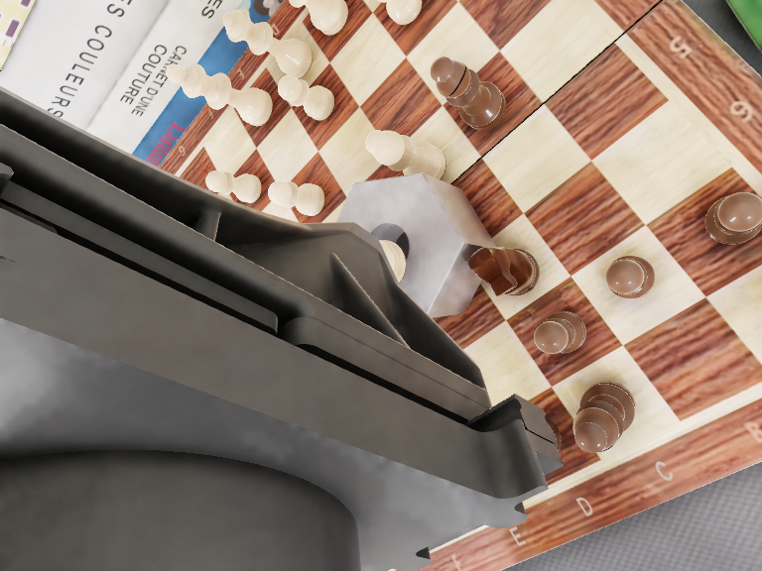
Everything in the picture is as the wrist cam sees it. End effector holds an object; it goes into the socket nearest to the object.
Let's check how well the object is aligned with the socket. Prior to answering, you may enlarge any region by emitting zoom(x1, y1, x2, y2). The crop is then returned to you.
zoom(340, 190, 480, 330)
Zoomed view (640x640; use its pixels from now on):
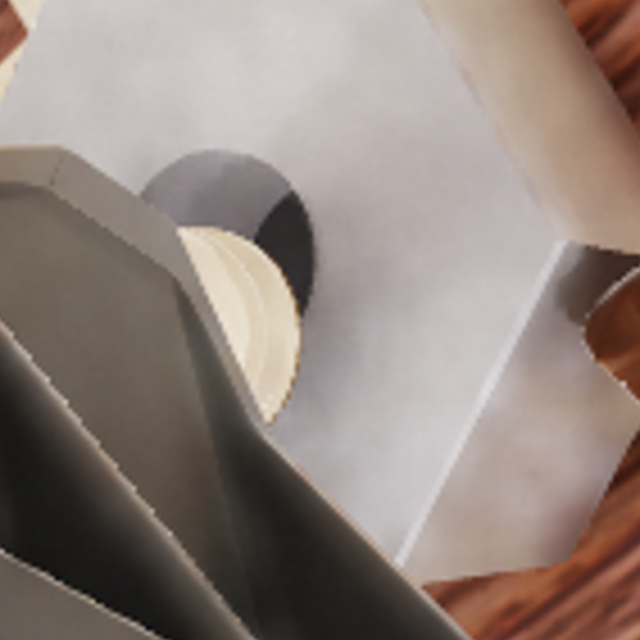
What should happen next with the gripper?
Tilt the object's tail end 3° down in the image and 4° closer to the camera, pivoting on its leading end. Shift the object 6.5 mm up in the image and 3.3 mm farther from the camera. Then guide it straight in.
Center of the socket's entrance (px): [213, 264]
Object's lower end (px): [204, 345]
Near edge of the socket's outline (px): [315, 272]
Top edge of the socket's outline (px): [224, 148]
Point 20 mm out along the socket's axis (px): [76, 247]
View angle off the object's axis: 34°
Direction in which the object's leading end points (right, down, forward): [0.57, 0.06, 0.82]
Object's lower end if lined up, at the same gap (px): [175, 259]
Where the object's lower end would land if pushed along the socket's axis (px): [242, 347]
